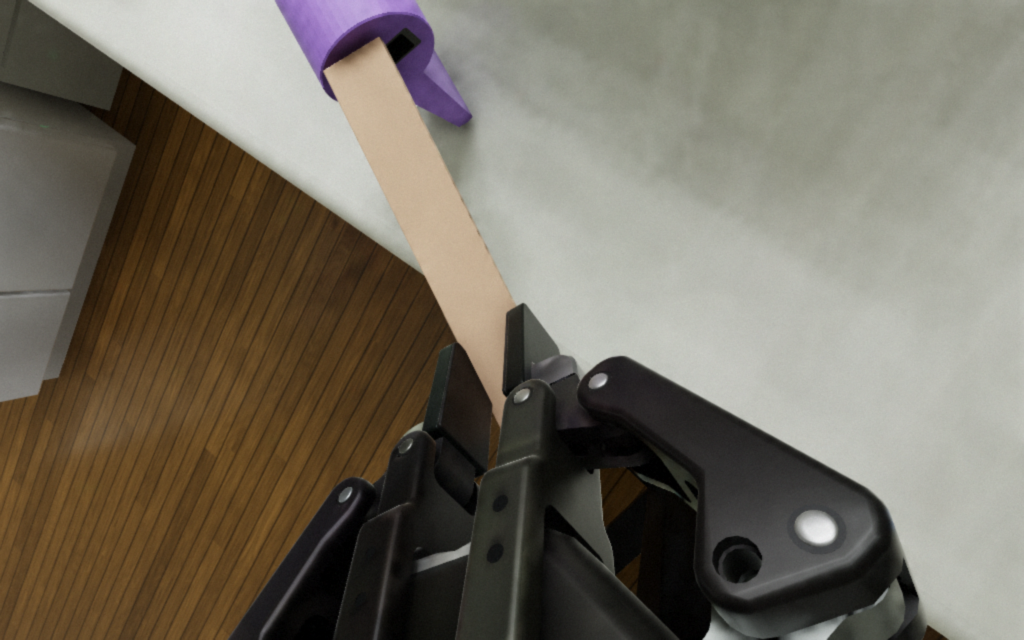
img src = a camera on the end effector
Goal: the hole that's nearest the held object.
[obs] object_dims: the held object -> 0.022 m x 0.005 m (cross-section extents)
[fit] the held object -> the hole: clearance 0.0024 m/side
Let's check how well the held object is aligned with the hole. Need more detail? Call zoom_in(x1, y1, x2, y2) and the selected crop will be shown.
zoom_in(140, 0, 520, 380)
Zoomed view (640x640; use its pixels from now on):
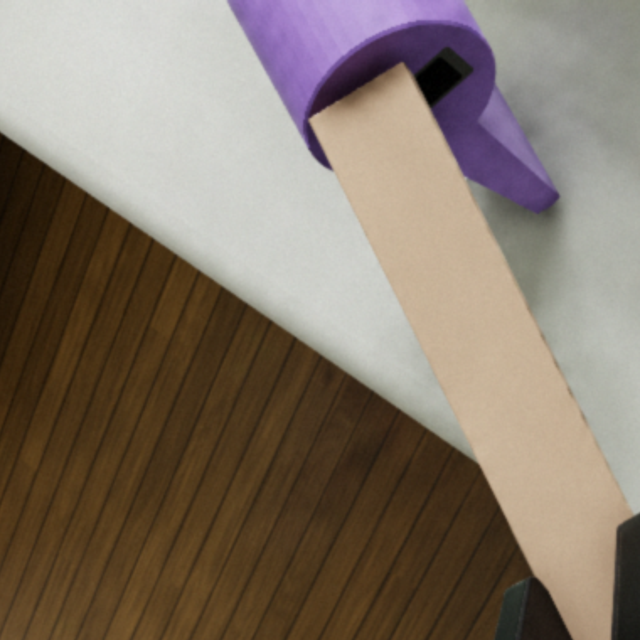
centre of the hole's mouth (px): (404, 108)
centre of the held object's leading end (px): (360, 96)
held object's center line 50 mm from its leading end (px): (472, 320)
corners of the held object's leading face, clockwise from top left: (307, 119), (403, 60), (412, 74), (319, 130)
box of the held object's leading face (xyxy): [307, 60, 412, 130]
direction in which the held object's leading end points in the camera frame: [-0.45, -0.89, 0.04]
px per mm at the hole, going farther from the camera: 3.0
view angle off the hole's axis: 56°
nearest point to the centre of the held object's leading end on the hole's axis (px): (409, 115)
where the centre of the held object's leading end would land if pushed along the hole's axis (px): (356, 88)
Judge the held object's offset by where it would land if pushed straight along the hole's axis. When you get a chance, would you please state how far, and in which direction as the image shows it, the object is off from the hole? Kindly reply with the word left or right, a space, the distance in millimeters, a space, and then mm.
left 7 mm
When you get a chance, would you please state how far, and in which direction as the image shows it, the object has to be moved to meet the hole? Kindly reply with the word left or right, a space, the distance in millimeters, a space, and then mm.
right 7 mm
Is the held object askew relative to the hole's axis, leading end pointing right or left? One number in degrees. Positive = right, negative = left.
3
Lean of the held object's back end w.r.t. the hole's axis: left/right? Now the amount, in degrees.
left, 3°
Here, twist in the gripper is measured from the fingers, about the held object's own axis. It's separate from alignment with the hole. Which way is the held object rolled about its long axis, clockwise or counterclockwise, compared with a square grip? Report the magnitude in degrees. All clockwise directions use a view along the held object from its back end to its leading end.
clockwise, 11°
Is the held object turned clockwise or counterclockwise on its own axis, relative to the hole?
clockwise
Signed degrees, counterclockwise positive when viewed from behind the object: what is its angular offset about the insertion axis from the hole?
-12
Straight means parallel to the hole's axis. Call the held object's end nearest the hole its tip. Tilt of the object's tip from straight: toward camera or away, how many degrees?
Toward, 2°
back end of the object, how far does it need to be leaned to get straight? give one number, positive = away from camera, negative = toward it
-2°
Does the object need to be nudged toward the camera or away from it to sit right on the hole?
Away from it
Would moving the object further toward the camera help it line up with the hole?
No
